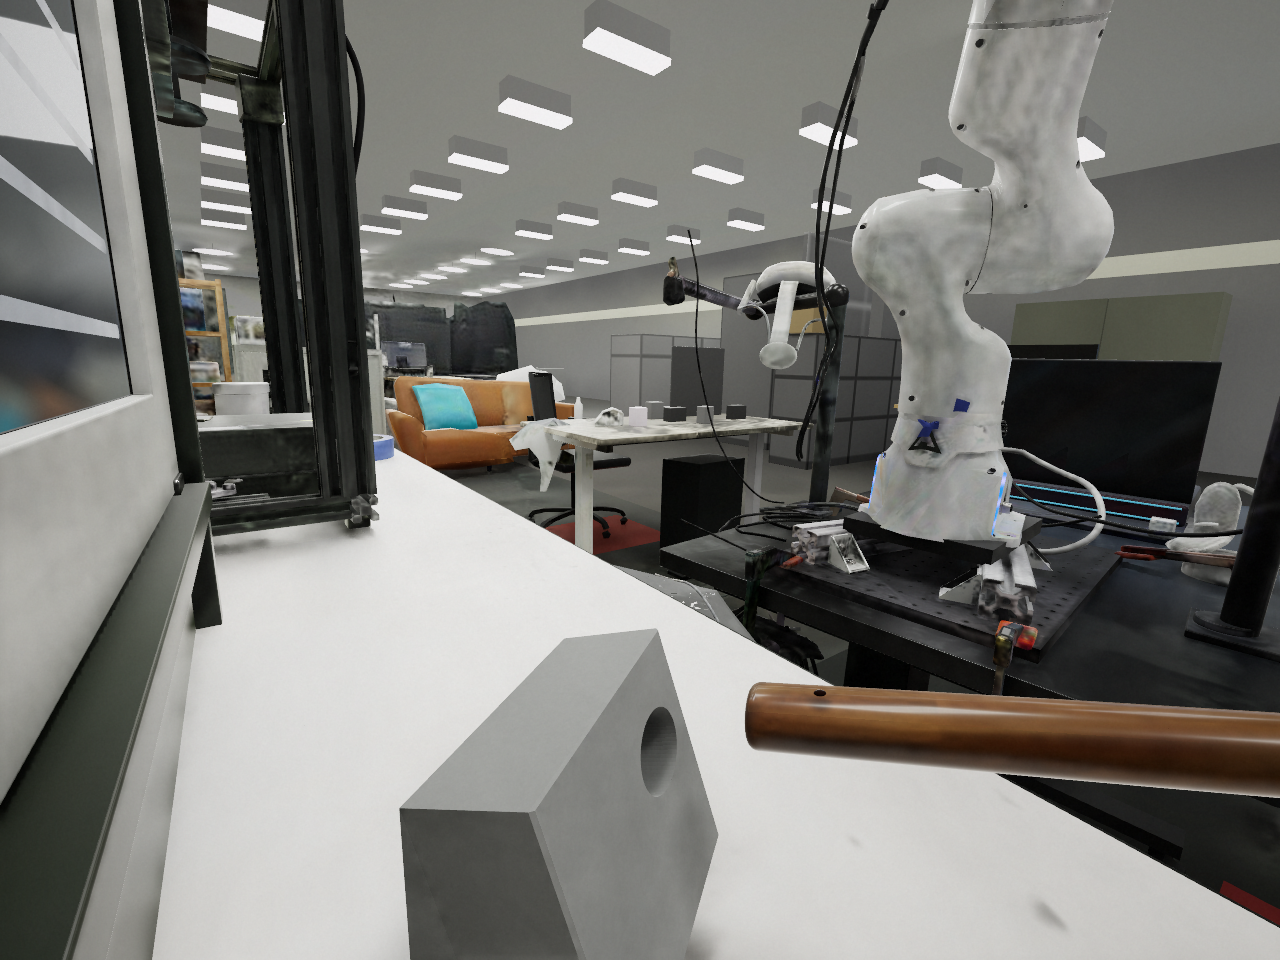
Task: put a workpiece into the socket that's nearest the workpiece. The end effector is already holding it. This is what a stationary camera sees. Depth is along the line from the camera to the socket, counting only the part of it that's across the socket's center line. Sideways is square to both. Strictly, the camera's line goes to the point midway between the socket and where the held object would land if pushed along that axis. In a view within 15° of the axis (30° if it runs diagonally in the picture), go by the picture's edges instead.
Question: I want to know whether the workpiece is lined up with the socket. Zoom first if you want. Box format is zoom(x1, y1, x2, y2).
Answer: zoom(530, 450, 1040, 960)
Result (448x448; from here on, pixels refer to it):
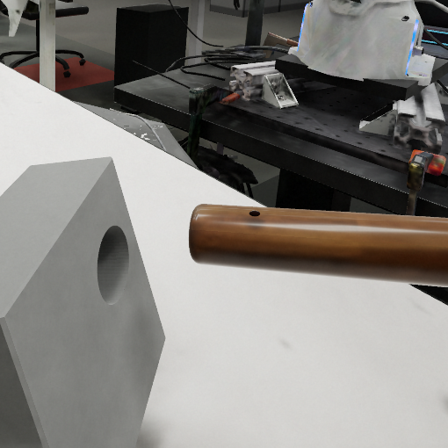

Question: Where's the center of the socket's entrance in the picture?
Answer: [114, 263]

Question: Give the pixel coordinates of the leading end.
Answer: [191, 232]

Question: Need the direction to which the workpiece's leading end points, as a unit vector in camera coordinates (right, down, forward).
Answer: [-0.92, 0.08, 0.38]

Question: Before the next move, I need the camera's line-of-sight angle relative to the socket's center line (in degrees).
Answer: 65°

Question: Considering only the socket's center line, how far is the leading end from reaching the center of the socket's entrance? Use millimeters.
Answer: 22 mm

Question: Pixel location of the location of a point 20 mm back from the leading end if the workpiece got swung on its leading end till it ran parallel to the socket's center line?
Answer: [275, 228]

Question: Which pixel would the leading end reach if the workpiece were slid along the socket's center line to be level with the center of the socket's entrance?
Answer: [109, 235]

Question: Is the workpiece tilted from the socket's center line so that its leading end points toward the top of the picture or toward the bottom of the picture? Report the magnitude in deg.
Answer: up, 6°

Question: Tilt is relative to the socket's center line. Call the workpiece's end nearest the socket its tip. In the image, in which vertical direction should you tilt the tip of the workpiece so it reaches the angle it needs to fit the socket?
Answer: Down

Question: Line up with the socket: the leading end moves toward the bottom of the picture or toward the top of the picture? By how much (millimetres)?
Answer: down, 7 mm

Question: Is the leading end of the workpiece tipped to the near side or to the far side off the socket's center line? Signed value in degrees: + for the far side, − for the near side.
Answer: -4

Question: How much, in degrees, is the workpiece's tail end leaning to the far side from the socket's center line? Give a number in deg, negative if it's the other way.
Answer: 4
